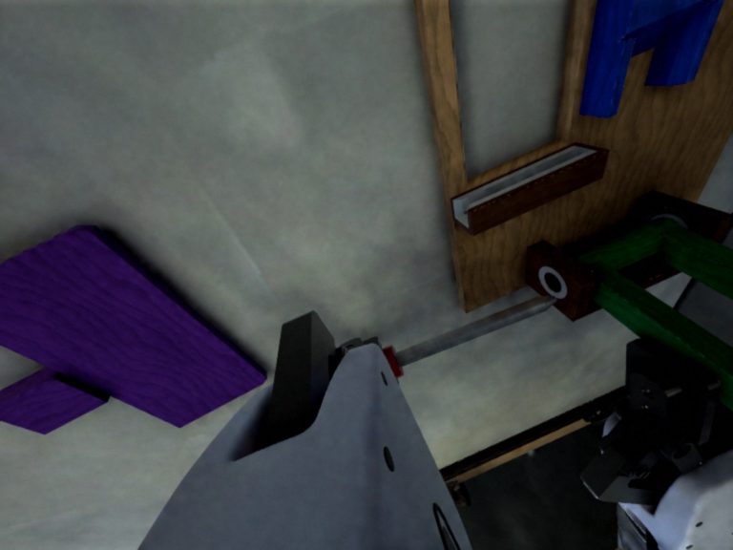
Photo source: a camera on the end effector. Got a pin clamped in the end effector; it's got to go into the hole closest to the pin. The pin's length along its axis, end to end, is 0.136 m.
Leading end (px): [555, 298]
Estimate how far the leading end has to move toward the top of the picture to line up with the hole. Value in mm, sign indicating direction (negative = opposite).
8.7
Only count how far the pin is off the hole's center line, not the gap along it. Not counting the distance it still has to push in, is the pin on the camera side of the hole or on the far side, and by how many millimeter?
On the camera side, 6.4 mm.
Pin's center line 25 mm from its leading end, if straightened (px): [514, 316]
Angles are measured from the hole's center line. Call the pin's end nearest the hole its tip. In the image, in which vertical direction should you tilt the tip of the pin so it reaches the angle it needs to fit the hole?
Up
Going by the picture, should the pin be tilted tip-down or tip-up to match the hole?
tip-up
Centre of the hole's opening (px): [552, 282]
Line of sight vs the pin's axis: 67°
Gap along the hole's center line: 7.8 mm
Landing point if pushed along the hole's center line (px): [567, 292]
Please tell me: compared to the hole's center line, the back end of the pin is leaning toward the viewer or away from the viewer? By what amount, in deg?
6° away
